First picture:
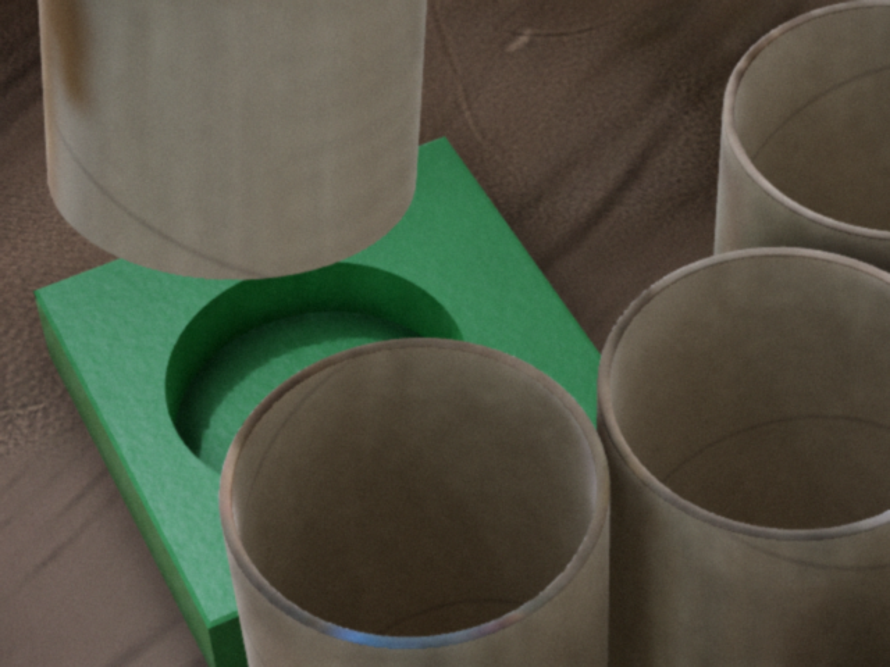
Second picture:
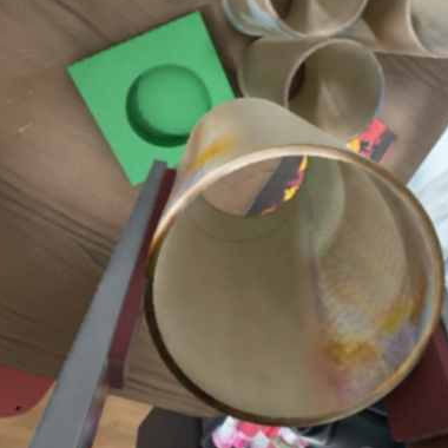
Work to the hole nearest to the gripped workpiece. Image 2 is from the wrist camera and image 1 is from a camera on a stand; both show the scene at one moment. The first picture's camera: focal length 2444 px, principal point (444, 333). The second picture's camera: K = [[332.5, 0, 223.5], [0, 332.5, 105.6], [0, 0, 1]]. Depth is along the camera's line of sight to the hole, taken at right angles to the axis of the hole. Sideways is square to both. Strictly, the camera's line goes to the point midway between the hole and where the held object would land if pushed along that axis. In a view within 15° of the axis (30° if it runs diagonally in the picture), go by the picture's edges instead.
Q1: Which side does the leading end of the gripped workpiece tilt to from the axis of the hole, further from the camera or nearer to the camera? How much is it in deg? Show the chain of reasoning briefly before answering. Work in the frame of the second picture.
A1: If it were straight, the gripped workpiece would be seen about 28° from end-on
It's seen about 17° from end-on
Its back end leans 28 - 17 = 11° nearer to the camera, so its leading end points further from the camera
Answer: further, 11 degrees

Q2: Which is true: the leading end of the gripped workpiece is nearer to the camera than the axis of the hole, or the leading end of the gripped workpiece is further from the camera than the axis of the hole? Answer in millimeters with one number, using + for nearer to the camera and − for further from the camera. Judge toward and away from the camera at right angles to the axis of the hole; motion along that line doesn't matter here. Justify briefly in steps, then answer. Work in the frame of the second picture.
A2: The second picture: leading end at (248, 160), hole at (169, 106)
The first picture: leading end at (233, 170), hole at (317, 374)
Let g be the gap along the axis, d the offset away from the second picture's camera, and s the offset to the right in the second picture
s ≈ 24.7 mm
In the second picture it looks 35.5 mm out along the axis: 0.23 g + 0.95 d - 0.21 s = 35.5
In the first picture it looks 35.5 mm out along the axis: 0.64 g - 0.29 d - 0.71 s = 35.5
Solving: g = 92.2 mm, d = 20.5 mm
Answer: -20.5

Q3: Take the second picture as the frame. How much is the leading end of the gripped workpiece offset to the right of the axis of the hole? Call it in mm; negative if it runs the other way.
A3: 24.7
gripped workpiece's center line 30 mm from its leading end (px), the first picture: (233, 14)
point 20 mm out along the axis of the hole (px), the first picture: (308, 309)
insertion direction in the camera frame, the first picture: [0.04, 0.65, 0.76]
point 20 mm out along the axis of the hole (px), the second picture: (171, 113)
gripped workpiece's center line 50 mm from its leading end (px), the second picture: (263, 201)
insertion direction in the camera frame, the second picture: [-0.22, -0.22, 0.95]
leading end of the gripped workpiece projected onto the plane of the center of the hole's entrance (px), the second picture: (212, 114)
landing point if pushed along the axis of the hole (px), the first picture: (283, 500)

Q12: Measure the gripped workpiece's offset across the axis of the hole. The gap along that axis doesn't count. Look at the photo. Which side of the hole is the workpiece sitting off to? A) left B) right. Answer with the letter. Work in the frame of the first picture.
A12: A

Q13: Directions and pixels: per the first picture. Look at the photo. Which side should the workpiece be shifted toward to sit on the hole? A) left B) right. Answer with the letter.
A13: B
